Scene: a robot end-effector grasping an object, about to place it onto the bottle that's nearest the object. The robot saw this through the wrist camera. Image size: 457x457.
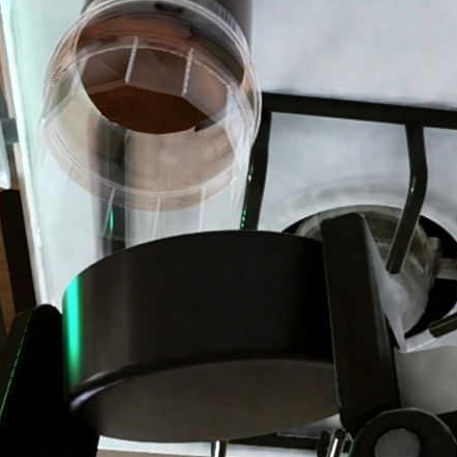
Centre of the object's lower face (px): (213, 297)
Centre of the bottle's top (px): (140, 170)
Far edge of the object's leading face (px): (192, 348)
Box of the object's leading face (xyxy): [61, 228, 360, 348]
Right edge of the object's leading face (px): (354, 291)
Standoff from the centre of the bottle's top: 36.9 mm
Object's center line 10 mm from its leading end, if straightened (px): (209, 344)
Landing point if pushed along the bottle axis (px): (224, 159)
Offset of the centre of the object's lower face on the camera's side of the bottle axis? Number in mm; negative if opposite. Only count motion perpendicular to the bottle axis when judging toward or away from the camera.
+6.0
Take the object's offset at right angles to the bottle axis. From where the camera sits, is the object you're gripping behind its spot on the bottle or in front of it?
In front
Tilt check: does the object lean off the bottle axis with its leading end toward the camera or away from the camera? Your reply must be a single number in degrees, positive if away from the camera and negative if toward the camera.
-17
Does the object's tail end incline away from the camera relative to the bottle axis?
Yes
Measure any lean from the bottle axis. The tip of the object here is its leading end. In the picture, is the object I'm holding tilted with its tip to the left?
Yes
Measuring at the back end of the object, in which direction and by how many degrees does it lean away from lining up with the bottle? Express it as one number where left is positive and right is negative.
-11°
